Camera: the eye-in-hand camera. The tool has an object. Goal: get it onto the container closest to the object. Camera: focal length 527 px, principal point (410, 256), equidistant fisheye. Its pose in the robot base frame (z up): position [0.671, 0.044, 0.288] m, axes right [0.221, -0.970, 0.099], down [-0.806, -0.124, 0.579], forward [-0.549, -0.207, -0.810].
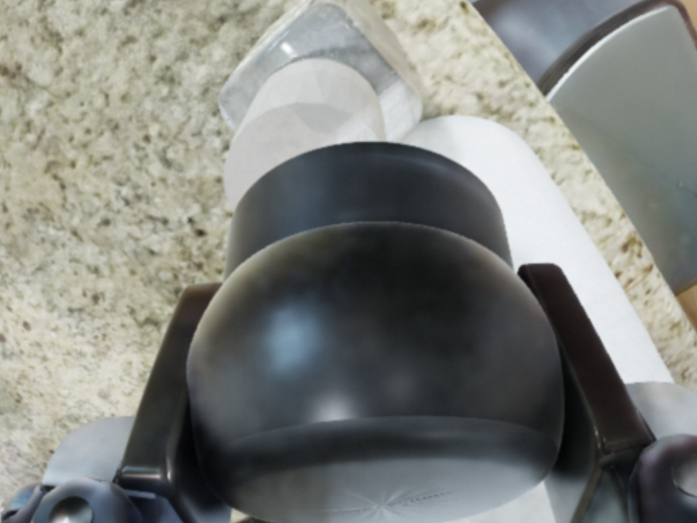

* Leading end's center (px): (367, 251)
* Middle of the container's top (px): (306, 183)
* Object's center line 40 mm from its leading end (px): (380, 482)
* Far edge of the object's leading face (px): (357, 326)
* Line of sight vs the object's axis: 49°
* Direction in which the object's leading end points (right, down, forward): [-0.09, -0.76, 0.64]
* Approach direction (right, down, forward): [-0.10, -0.58, 0.81]
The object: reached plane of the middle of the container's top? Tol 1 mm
No
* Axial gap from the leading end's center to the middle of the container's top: 40.7 mm
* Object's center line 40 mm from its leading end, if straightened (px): (380, 449)
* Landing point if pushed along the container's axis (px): (362, 153)
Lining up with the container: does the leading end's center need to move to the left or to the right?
Left
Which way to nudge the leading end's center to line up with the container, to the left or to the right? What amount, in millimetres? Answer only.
Left, 13.0 mm
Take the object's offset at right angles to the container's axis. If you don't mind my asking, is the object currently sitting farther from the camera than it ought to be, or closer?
closer
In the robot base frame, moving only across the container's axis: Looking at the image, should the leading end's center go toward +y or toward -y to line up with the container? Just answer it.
+y
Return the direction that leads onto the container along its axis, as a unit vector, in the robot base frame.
[0.00, 0.00, -1.00]
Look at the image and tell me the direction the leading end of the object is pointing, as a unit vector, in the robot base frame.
[0.24, 0.05, -0.97]
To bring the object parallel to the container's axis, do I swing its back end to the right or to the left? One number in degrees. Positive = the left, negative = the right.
1
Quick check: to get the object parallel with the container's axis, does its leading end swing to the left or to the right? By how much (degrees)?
Right, 1°
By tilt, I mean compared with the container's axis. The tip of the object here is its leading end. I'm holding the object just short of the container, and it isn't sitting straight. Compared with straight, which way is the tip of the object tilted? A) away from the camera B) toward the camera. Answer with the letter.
B
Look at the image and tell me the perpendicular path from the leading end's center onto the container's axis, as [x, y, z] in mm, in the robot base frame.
[-10.0, 12.1, 0.0]
